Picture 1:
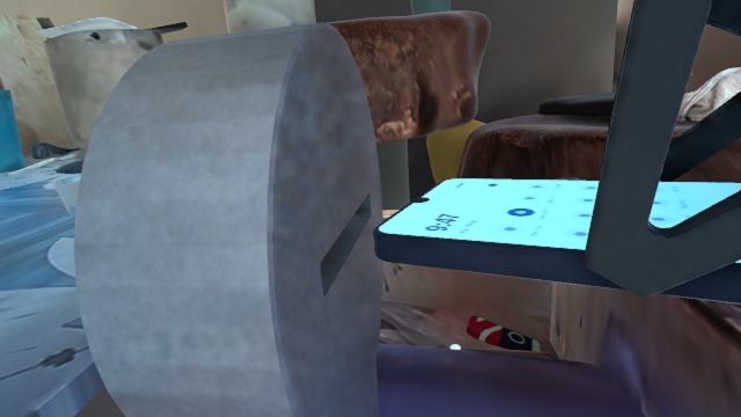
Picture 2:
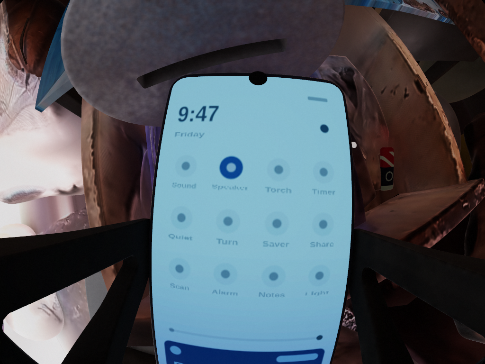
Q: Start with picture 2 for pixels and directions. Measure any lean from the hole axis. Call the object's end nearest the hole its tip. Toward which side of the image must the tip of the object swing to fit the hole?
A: Left
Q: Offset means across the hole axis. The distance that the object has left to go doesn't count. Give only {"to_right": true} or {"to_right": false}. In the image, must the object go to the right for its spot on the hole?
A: {"to_right": false}
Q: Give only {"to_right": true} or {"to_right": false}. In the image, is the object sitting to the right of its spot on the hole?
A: {"to_right": true}
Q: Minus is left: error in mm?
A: 16 mm
